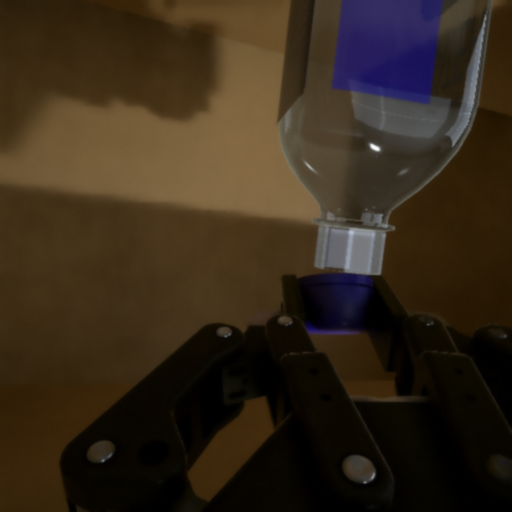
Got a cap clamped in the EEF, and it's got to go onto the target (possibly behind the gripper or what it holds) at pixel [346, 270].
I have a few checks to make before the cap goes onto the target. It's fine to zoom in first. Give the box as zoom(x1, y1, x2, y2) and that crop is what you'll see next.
zoom(250, 210, 410, 370)
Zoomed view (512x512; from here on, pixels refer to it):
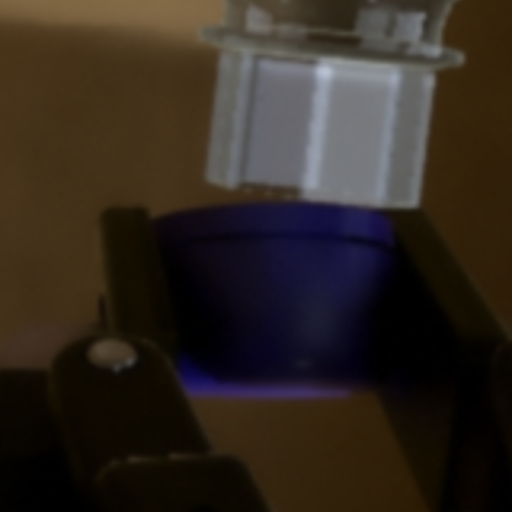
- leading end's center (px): (264, 228)
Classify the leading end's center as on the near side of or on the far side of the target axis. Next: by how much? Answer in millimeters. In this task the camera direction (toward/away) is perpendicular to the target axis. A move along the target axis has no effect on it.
Can't tell exactly from this view: somewhere between 7.0 mm to the near side and 20.0 mm to the far side. I'd look again from closer, or from another side.
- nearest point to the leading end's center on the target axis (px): (304, 233)
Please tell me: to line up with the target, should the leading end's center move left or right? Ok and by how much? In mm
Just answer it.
right, 4.9 mm
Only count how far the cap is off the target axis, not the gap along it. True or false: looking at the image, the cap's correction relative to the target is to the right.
True
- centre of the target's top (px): (309, 193)
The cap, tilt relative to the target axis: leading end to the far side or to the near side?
far side
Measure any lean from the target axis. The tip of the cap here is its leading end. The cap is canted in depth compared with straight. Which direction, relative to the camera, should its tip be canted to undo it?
Toward the camera
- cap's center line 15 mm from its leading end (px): (268, 349)
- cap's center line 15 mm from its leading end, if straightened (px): (249, 346)
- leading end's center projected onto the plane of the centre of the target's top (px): (268, 188)
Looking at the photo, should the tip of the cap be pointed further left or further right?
It should be pointed further right.
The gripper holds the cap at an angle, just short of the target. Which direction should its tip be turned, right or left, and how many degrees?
Right, 9.0 degrees
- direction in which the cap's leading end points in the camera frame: [0.01, -0.97, 0.25]
